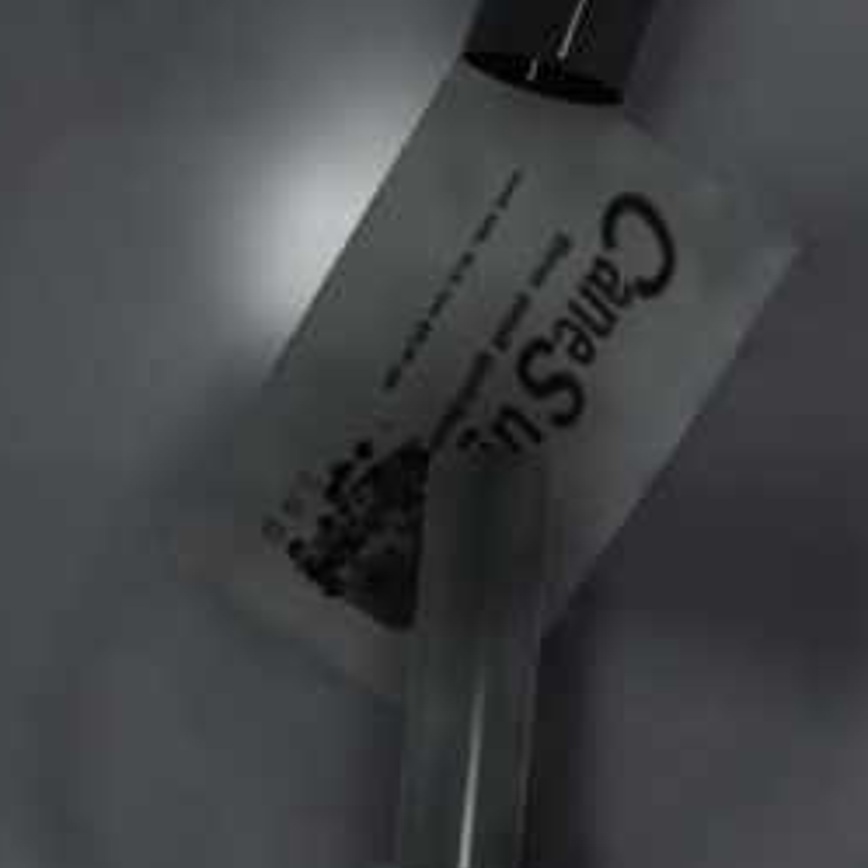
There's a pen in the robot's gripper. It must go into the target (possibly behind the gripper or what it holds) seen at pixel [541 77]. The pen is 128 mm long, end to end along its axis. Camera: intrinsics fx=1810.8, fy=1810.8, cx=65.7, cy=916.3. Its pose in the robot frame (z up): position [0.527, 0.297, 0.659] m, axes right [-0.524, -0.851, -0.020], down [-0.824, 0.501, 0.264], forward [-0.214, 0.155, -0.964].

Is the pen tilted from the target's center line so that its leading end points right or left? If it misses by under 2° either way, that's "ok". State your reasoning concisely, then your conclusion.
Leading end at (492, 460)
30 mm back along its center line: (460, 802)
If it were straight, that would be at (375, 780)
The difference has a component of 84.7 px right
At about 11.15 px/mm, that's 84.7 / 11.15 = 7.6 mm
Its back end leans asin(7.6 / 30) = 15° that way, so its leading end points left
So: left
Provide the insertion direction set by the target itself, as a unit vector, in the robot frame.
[0.66, -0.75, 0.04]
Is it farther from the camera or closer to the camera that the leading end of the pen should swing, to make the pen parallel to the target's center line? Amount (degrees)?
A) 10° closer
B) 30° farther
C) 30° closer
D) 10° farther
A
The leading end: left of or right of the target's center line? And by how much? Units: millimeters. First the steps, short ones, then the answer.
Leading end at (492, 460), target at (541, 77)
Gap along the axis ≈ 30.9 mm
Pushed straight in, it lands at (626, 90)
Its miss has a component of 84.3 px right
Scale that way ≈ 12.02 px/mm
Offset = 84.3 / 12.02 = 7.0 mm
So: 7.0 mm right
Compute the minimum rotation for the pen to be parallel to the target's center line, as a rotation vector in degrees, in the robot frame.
[-9, -9, -13]
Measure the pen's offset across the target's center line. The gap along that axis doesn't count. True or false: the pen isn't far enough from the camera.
True
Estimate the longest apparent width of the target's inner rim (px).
164
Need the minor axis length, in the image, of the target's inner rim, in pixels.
32
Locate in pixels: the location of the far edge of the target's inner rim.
(538, 93)
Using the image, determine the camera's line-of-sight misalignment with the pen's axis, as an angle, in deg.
80
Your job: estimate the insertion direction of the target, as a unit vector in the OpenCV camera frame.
[0.29, -0.91, -0.30]
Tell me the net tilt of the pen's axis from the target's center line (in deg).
18
